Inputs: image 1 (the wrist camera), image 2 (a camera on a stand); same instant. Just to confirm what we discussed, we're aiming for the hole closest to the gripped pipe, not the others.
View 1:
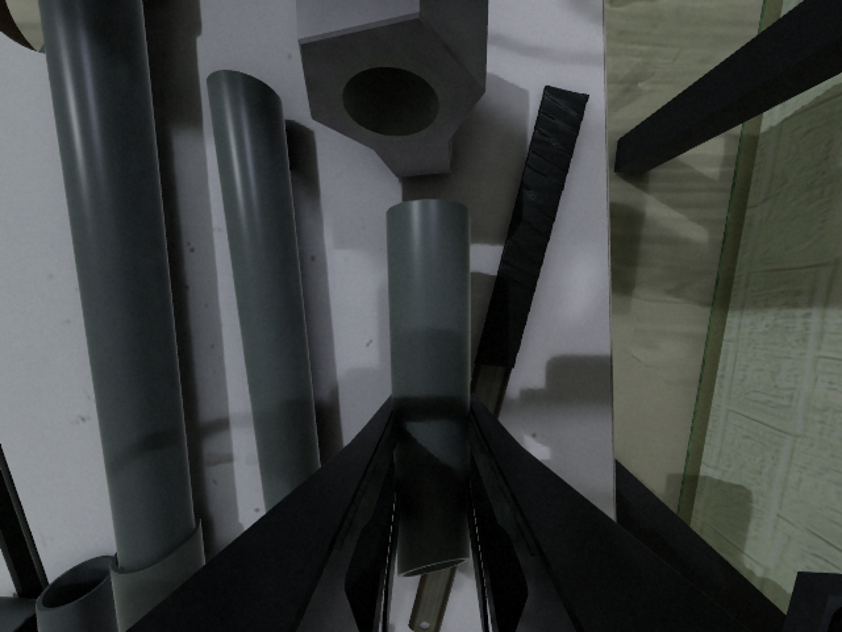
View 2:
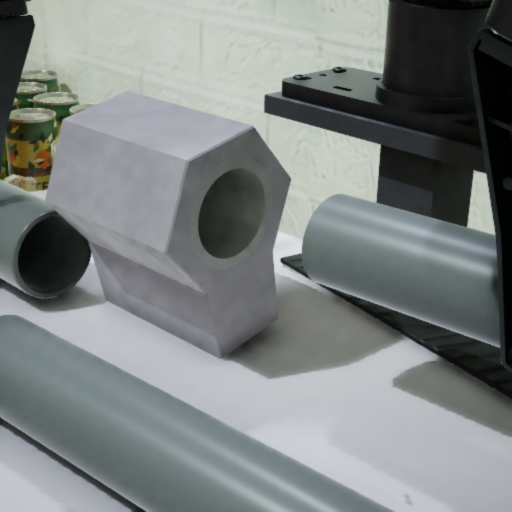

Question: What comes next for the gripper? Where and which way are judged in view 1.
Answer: Shift the gripped pipe 10.8 mm left and 1.6 mm toward the camera. Then slide it straight in.
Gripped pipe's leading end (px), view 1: (427, 213)
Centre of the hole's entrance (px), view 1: (391, 108)
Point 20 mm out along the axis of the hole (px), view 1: (392, 180)
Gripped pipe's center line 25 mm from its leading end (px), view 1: (429, 293)
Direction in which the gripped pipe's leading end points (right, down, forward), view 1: [-0.02, -0.99, -0.10]
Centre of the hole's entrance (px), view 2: (232, 213)
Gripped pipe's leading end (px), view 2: (331, 238)
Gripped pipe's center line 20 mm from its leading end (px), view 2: (388, 256)
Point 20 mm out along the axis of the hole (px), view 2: (282, 232)
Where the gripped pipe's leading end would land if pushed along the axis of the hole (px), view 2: (257, 212)
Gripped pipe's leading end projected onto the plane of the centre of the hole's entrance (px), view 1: (428, 113)

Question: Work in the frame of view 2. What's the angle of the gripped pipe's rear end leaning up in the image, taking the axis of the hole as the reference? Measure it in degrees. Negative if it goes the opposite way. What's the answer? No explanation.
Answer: +2

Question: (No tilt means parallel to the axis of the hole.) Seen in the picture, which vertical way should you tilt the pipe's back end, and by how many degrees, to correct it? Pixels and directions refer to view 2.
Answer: Down, 2°

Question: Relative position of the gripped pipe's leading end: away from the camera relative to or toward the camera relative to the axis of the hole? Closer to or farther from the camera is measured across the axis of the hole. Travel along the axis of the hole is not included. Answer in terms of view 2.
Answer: Away

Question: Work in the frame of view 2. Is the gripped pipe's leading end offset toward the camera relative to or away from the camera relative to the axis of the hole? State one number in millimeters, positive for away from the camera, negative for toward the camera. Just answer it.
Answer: +10.6
